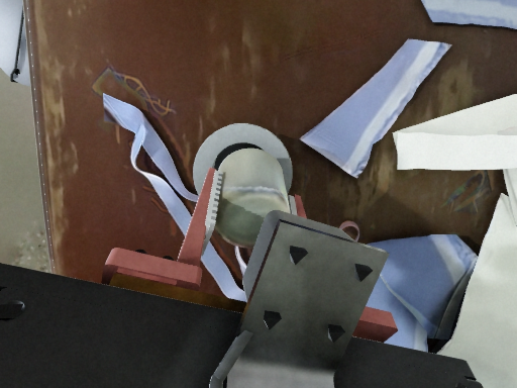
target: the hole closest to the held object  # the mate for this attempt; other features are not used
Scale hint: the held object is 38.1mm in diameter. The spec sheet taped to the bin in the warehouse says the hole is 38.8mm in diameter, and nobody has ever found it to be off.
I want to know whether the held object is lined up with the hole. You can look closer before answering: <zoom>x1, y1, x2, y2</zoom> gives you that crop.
<zoom>190, 70, 350, 230</zoom>
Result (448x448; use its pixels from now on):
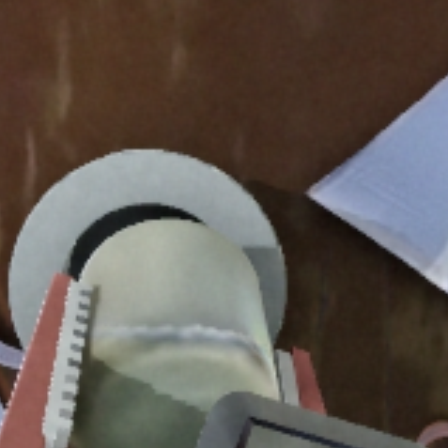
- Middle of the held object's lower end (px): x=169, y=297
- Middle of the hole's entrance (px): x=149, y=293
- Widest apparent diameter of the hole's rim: 178 px
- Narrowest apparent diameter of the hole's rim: 174 px
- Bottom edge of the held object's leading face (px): x=169, y=370
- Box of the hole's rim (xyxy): [60, 203, 237, 378]
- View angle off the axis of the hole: 10°
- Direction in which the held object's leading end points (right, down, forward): [-0.03, -0.56, 0.83]

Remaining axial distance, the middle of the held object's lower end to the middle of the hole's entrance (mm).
Unclear when looking along the axis: about 0 to 19 mm. A side view would settle it.

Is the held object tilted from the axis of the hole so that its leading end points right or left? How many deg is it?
Right, 2°

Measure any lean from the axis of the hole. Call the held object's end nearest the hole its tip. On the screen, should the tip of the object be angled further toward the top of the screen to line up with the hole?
No

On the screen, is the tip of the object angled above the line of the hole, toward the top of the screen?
Yes

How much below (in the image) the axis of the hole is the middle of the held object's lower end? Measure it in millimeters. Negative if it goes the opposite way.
-0.1

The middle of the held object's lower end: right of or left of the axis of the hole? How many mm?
Right, 4.1 mm
